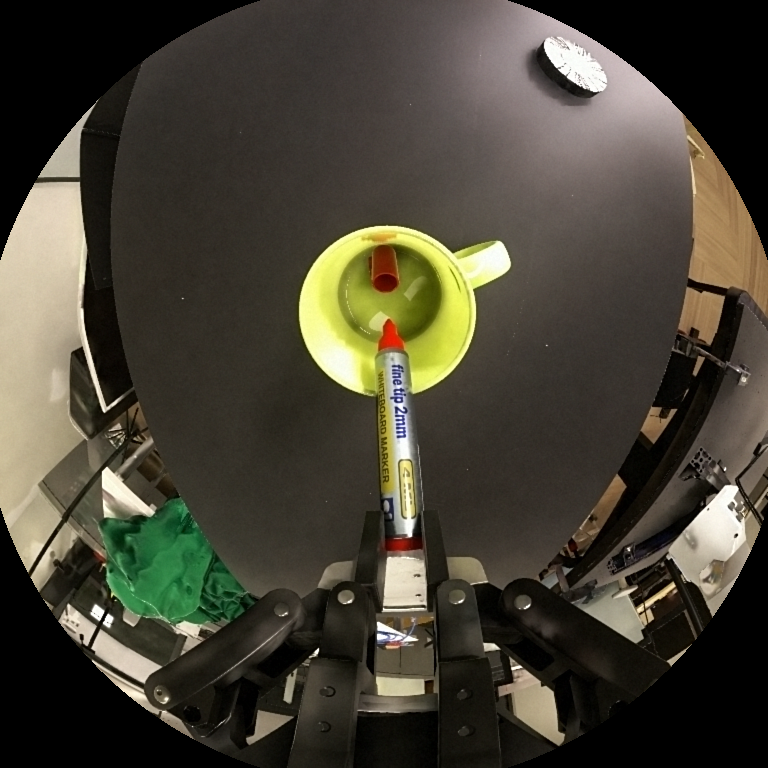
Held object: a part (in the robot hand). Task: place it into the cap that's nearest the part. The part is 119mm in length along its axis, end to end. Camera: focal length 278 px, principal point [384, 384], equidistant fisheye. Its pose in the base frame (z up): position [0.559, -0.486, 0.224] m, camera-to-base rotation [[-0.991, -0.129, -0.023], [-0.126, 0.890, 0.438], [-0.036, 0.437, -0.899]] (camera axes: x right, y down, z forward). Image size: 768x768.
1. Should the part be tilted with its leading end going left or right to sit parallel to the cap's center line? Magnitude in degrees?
1° right

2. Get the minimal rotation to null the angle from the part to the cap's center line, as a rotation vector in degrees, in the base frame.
[0, 1, 0]

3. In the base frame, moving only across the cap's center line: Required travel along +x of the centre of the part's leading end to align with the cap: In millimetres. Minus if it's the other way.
0.5

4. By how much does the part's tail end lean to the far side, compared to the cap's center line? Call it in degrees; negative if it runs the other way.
0

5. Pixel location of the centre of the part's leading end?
[388, 319]

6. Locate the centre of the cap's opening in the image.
[385, 283]

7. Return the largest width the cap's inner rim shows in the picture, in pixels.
23

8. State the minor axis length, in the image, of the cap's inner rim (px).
17

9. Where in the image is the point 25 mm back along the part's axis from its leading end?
[391, 354]

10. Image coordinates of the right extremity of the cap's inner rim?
[397, 282]

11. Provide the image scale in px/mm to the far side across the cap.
1.1

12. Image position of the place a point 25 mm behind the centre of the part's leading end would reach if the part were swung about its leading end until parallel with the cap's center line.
[390, 354]

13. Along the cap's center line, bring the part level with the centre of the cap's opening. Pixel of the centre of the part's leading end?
[386, 283]
